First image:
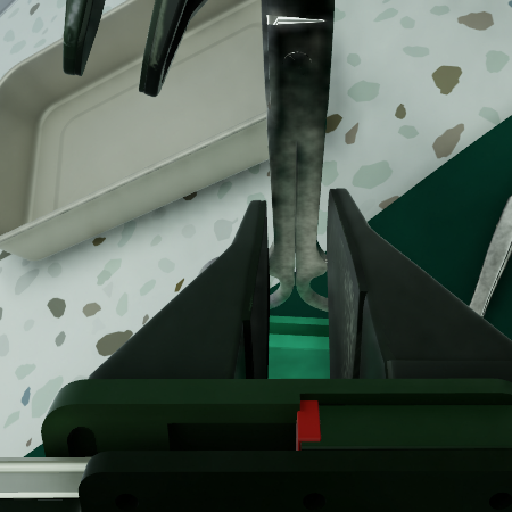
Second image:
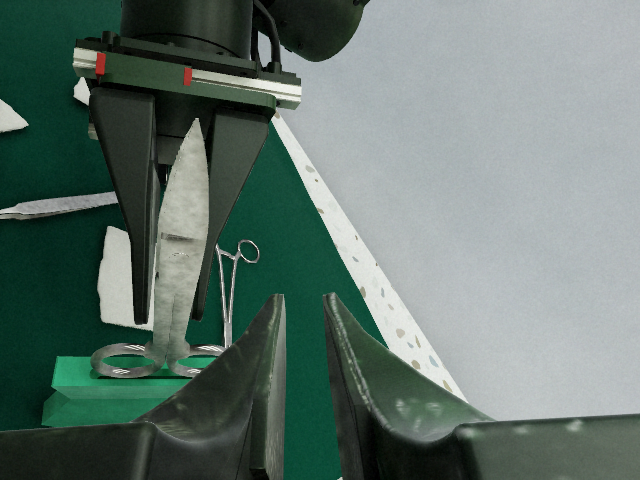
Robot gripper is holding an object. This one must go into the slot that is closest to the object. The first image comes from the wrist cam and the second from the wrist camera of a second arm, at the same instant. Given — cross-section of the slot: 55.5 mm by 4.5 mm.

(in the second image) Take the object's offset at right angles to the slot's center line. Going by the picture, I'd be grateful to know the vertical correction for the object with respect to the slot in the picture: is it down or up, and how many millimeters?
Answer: Up, 1.4 mm

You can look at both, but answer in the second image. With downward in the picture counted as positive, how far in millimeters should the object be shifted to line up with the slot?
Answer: -1.4 mm

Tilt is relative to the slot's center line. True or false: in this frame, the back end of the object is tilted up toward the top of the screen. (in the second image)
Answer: True

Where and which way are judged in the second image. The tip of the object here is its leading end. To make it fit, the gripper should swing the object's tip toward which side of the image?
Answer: Right

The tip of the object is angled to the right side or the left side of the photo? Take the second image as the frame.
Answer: It is angled to the left side.

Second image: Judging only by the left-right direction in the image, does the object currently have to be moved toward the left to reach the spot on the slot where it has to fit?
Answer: Yes

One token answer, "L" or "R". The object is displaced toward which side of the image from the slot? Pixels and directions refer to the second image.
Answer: R
